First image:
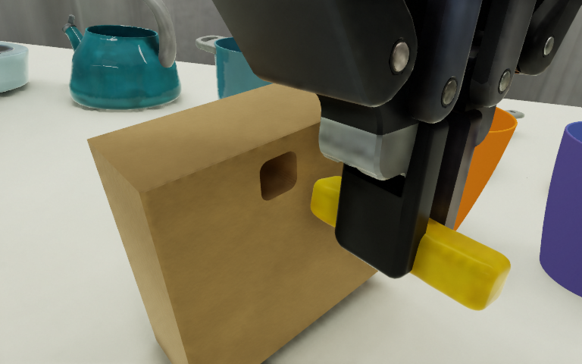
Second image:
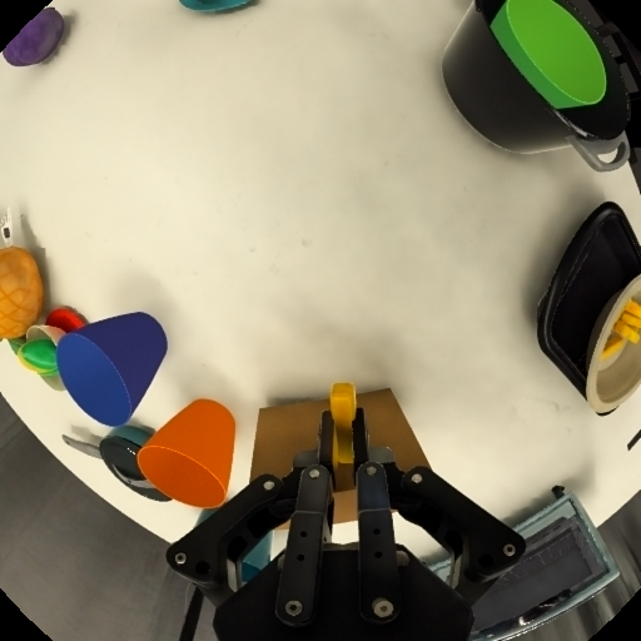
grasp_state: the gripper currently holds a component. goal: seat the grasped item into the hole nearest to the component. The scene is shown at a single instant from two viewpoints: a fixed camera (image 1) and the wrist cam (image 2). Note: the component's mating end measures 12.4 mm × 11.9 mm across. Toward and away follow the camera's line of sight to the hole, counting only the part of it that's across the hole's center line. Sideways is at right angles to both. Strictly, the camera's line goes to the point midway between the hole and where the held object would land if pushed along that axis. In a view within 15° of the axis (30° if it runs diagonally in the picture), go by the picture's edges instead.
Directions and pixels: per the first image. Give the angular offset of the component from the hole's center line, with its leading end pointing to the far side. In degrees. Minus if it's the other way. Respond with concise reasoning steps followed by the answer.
If it were straight, the component would be seen about 55° from end-on
It's seen about 52° from end-on
Its rear end leans 55 - 52 = 3° to the near side, so its leading end points to the far side
=> 3

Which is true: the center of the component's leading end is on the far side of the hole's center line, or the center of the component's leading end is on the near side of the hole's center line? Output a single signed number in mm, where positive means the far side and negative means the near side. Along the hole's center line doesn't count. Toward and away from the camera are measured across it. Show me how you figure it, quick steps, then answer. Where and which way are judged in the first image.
The first image: leading end at [321, 192], hole at [279, 176]
The second image: leading end at [347, 457], hole at [363, 471]
Let g be the gap along the axis, d the offset away from the first image's camera, and s the offset downward in the first image
s ≈ -2.3 mm
In the first image it looks 13.7 mm out along the axis: 0.74 g + 0.67 d + 0.01 s = 13.7
In the second image it looks -8.5 mm across the axis (right is positive): -0.81 d + 0.58 s = -8.5
Solving: g = 10.5 mm, d = 8.8 mm
=> 8.8

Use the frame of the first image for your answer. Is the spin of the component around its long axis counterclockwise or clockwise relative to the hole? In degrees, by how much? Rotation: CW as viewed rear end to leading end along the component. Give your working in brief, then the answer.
Across its leading end, its midline runs from [319, 208] to [324, 175]
Matched to the hole, that would run from [322, 207] to [321, 176]
So it's rolled about 14° clockwise
=> clockwise, 14°

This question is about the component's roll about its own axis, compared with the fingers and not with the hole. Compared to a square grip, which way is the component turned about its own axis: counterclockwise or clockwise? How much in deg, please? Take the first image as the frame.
clockwise, 5°

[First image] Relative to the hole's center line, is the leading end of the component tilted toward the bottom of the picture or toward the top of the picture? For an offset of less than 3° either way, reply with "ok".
ok

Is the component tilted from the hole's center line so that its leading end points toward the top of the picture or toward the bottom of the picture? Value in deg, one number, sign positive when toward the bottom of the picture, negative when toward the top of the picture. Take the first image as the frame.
1
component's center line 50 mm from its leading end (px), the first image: [483, 279]
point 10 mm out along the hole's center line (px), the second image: [362, 461]
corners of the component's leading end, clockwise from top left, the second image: [339, 450], [357, 450], [356, 464], [337, 464]
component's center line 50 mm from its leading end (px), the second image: [342, 393]
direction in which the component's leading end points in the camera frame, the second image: [0.11, 0.91, 0.40]
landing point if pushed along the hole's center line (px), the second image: [349, 468]
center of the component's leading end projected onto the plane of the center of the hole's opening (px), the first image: [298, 179]
